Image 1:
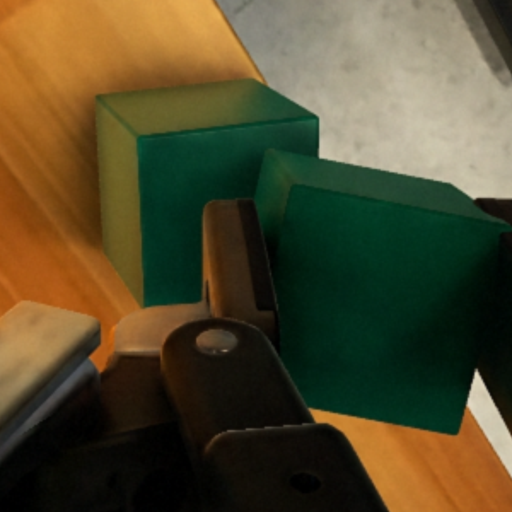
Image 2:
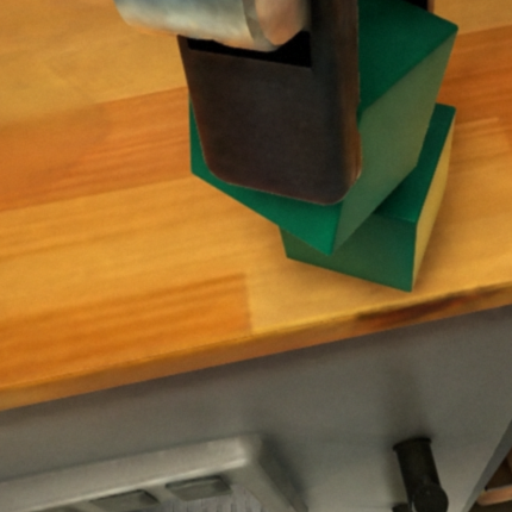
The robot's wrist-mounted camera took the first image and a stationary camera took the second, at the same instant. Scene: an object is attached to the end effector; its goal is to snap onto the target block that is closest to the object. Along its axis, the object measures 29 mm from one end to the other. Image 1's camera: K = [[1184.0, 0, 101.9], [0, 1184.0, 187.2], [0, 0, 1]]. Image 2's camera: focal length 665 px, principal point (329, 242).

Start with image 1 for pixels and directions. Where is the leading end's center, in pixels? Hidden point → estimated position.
(337, 257)
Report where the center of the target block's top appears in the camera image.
(232, 218)
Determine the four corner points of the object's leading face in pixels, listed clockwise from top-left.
(265, 146), (453, 183), (407, 363), (224, 328)
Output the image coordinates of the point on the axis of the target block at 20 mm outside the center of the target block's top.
(280, 263)
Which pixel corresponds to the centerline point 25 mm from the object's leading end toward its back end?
(370, 304)
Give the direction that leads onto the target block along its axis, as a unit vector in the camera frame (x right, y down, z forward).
[-0.23, -0.30, 0.93]
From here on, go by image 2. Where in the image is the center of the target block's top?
(364, 143)
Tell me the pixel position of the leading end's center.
(307, 170)
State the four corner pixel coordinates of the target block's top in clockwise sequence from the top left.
(318, 75), (458, 105), (417, 224), (264, 184)
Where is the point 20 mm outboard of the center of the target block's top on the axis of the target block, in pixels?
(360, 68)
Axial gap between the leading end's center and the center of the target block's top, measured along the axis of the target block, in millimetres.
7.6 mm
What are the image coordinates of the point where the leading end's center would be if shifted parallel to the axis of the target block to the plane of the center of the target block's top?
(311, 194)
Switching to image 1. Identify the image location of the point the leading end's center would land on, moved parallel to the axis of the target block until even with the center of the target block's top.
(317, 240)
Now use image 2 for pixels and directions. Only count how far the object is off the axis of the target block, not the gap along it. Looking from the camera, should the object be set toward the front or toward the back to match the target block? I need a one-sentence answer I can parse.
It should be set toward the back.
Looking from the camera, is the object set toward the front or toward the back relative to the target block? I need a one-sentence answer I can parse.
It is set toward the front.
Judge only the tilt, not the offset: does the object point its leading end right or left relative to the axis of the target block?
Left
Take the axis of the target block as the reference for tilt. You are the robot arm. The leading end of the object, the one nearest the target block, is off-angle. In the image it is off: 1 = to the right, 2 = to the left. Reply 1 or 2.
2
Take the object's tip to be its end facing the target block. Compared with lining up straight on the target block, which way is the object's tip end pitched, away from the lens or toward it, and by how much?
Toward the lens, 10.1°
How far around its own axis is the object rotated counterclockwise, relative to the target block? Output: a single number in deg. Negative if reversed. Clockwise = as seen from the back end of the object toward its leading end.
-14.6
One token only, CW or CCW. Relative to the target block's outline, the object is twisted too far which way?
CW
